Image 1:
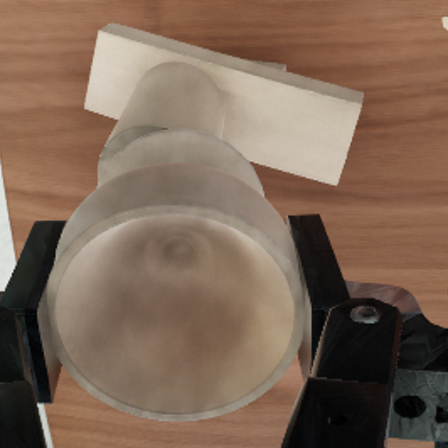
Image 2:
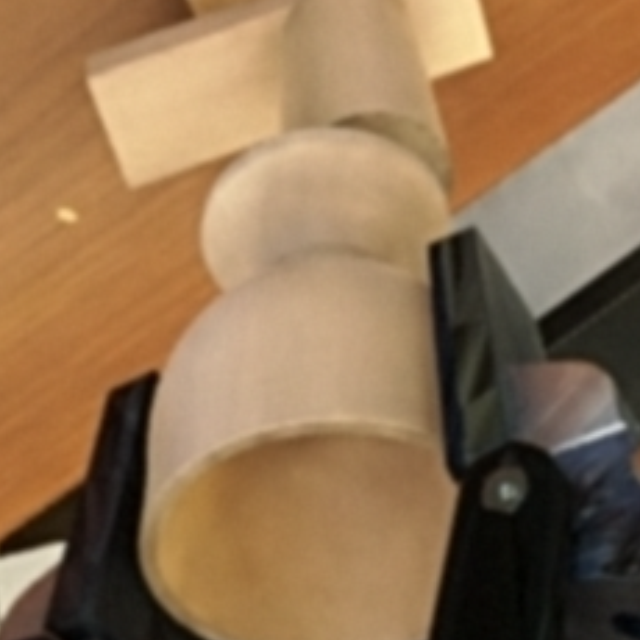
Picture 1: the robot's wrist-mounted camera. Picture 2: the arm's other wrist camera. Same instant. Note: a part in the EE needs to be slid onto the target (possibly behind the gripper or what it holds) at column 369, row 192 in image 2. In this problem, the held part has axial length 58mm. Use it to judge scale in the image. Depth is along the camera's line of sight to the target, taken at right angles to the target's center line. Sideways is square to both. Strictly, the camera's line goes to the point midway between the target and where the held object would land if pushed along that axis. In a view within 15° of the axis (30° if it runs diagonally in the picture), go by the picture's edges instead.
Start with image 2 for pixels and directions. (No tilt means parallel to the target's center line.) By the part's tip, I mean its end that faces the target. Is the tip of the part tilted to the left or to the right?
The tip is tilted to the right.
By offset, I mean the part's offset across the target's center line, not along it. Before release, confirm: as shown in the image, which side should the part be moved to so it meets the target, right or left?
Right
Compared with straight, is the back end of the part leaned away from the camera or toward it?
Away from the camera
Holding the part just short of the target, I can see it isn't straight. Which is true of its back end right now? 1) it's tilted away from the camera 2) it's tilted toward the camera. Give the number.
1
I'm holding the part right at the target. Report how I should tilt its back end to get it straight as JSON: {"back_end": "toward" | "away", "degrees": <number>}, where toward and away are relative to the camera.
{"back_end": "toward", "degrees": 6}
